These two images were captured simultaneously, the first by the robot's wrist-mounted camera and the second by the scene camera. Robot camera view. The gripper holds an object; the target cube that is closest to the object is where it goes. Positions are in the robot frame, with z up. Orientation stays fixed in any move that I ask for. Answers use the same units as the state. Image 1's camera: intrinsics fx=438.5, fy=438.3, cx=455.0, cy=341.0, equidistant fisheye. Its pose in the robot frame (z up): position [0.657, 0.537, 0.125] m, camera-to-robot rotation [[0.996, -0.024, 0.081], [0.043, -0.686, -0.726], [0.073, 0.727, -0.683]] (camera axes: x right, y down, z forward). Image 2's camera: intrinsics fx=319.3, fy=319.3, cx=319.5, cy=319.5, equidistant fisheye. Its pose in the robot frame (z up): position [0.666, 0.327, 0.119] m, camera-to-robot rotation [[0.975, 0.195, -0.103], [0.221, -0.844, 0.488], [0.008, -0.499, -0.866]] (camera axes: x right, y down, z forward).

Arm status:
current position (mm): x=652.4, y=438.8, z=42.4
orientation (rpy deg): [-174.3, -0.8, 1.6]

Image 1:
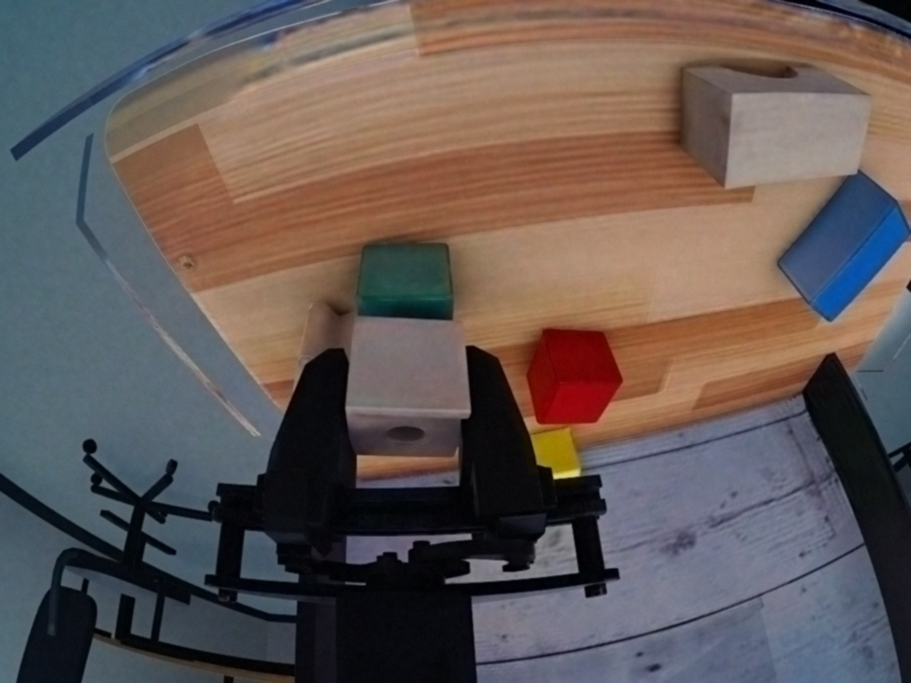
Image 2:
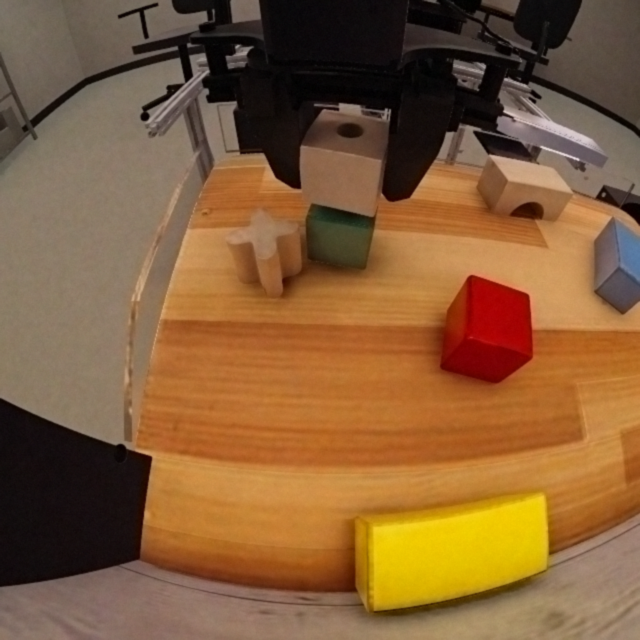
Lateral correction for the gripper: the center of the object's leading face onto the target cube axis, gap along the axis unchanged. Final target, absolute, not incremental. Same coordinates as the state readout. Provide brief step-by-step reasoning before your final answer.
Now at x=652.4, y=438.8, z=42.4
Move by x=-0.1, y=-0.8, z=0.0
x: 652.4 - 0.1 = 652.3
y: 438.8 - 0.8 = 438.0
z: 42.4 + 0.0 = 42.4
=> x=652.3, y=438.0, z=42.4
